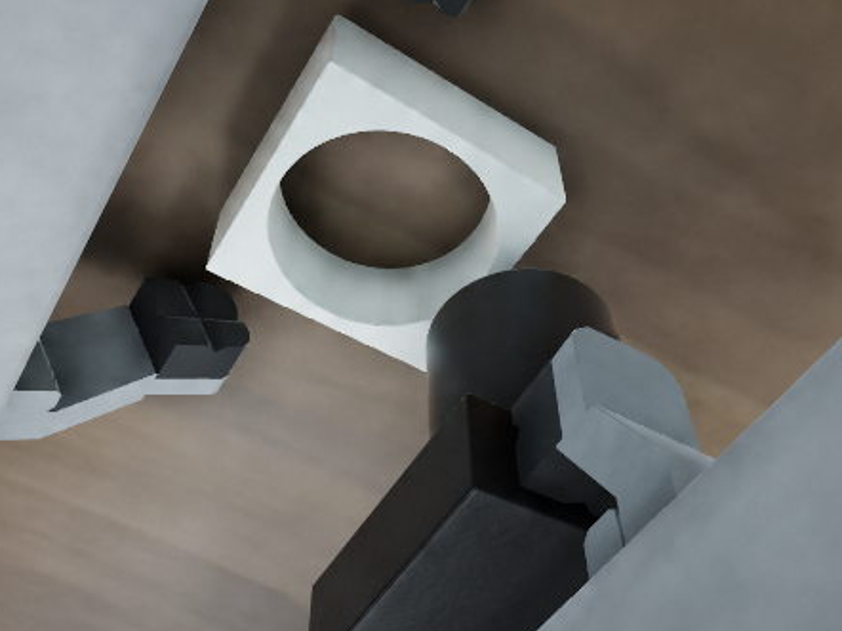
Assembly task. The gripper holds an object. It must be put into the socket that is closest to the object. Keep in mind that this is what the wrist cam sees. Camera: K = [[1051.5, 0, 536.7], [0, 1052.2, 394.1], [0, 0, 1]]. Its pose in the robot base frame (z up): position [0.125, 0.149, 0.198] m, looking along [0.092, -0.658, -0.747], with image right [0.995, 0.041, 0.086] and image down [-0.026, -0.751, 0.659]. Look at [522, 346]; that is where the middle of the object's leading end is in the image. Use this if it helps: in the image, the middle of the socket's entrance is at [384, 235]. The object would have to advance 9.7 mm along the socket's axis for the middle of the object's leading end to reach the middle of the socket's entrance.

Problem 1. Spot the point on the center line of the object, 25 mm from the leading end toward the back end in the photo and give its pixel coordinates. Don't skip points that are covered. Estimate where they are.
[535, 439]

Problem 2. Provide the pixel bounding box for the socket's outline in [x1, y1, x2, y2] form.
[268, 130, 498, 325]

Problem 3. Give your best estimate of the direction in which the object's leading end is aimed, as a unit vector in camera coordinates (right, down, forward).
[-0.10, -0.66, 0.74]

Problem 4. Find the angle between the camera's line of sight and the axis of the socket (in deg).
33

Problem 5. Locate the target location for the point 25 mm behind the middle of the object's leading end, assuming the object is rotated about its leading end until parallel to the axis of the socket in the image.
[533, 438]

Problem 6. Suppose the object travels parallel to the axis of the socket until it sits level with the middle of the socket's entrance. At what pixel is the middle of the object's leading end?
[518, 315]

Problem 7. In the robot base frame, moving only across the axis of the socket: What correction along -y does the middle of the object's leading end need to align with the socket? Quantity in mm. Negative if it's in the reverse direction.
-18.5

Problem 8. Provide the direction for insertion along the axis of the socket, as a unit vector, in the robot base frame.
[0.00, 0.00, -1.00]

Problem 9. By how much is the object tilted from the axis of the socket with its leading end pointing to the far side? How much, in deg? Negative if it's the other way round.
0

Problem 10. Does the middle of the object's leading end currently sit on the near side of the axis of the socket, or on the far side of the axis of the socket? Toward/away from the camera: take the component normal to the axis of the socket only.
Far side

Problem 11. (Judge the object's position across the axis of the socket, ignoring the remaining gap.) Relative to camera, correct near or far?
Near

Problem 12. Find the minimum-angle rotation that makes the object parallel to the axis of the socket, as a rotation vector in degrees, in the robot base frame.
[0, -1, 0]
